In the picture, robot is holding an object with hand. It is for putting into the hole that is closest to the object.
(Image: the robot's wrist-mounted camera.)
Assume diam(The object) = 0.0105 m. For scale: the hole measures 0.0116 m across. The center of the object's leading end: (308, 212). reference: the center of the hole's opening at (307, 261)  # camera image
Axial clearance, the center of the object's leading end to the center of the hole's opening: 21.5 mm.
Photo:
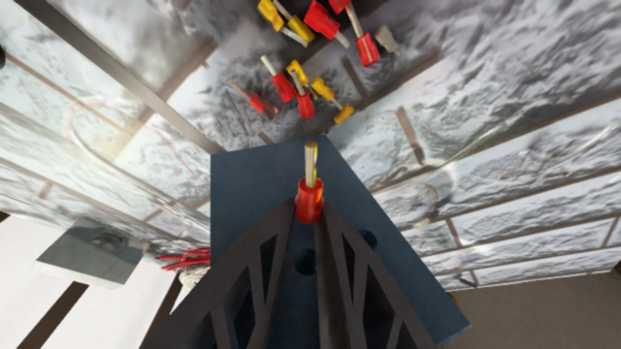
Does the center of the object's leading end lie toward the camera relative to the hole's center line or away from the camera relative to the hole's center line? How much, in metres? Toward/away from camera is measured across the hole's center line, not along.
away, 0.010 m
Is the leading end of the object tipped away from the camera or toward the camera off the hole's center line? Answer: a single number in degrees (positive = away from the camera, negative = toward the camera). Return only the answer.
0
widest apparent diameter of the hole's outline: 28 px
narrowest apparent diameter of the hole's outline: 27 px
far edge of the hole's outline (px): (307, 248)
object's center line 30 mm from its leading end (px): (313, 151)
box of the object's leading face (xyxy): [295, 202, 322, 224]
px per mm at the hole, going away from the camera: 2.3
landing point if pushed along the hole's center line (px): (307, 239)
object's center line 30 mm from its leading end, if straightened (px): (311, 151)
